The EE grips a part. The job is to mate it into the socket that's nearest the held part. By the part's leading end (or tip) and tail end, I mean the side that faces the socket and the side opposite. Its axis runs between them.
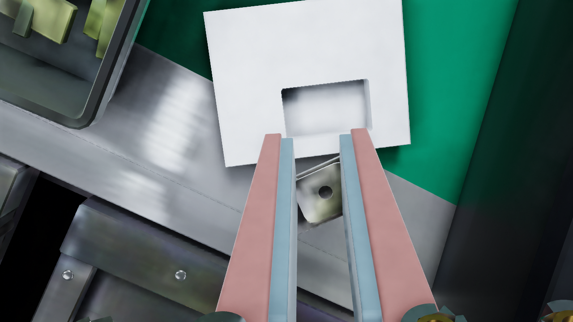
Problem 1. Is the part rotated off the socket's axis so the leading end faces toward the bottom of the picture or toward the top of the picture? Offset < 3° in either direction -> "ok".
Down
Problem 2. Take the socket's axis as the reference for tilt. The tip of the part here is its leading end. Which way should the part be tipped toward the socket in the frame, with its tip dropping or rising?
rising
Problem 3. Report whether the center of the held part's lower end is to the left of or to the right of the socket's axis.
Left
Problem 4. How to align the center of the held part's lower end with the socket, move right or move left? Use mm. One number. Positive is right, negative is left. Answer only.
4
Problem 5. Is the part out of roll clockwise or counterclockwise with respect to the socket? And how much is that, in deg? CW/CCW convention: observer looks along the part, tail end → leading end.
18° counterclockwise
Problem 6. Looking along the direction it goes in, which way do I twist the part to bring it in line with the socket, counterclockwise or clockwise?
Twist it 18° clockwise.
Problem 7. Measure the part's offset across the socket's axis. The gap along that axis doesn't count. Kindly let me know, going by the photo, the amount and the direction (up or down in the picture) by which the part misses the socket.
Down, 21 mm
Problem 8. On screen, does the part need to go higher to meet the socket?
Yes
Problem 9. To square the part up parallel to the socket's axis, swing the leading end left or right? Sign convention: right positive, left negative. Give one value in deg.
-7
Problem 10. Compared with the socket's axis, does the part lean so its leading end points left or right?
Right
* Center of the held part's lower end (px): (323, 191)
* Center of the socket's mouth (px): (327, 110)
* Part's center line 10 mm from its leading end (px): (324, 197)
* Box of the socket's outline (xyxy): [280, 78, 372, 141]
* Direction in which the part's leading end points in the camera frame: [0.06, -0.09, 0.99]
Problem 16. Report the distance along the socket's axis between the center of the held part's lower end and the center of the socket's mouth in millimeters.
Hard to tell from nearly end-on: probably 11 to 29 mm. A look from the side would help.
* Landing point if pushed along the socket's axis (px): (314, 172)
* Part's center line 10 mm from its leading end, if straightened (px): (328, 201)
